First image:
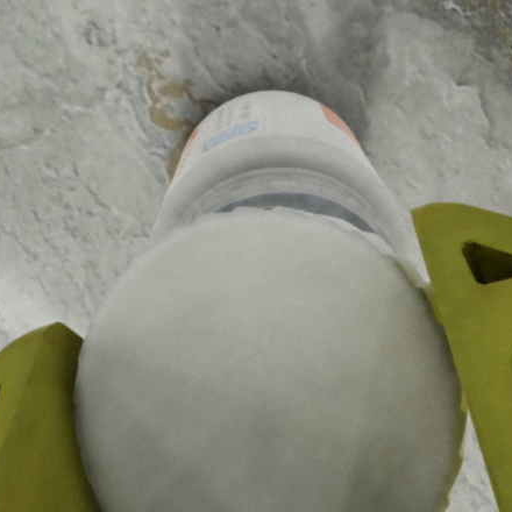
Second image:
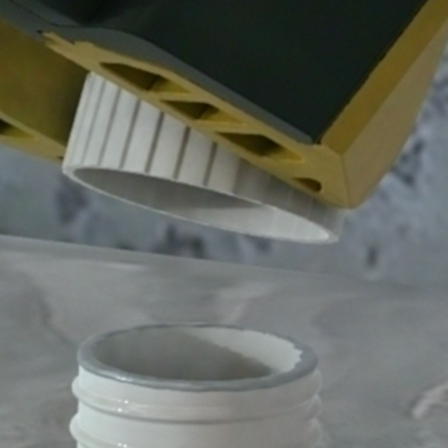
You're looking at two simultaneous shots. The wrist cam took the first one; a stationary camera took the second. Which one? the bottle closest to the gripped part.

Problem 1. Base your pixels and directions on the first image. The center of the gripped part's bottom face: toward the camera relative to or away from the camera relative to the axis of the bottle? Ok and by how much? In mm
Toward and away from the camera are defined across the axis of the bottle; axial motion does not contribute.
0 mm
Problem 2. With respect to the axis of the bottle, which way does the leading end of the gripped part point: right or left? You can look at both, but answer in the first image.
Right
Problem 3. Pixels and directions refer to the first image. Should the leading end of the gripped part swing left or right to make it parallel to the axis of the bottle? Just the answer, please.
Left
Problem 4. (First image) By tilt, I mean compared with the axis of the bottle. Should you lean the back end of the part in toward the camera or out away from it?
away
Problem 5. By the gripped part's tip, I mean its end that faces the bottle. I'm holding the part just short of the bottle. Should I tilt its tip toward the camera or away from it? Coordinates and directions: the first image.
Toward the camera.
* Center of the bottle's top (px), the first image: (282, 312)
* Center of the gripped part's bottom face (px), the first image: (287, 387)
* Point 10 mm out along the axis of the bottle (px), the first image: (285, 342)
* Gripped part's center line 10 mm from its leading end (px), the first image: (267, 400)
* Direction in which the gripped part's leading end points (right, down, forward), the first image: [0.26, 0.08, 0.96]
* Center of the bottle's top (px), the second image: (197, 352)
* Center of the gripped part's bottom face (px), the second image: (200, 205)
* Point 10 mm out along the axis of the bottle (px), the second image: (199, 285)
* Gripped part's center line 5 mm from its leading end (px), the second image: (208, 172)
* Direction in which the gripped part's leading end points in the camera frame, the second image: [-0.24, 0.96, -0.12]
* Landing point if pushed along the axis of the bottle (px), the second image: (196, 351)
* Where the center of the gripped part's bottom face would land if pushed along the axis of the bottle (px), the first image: (282, 313)
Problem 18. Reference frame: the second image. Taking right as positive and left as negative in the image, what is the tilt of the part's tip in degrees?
-13°
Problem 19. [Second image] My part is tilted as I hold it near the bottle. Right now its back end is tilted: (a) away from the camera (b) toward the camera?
a
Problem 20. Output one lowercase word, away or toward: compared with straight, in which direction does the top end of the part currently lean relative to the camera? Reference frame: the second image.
away
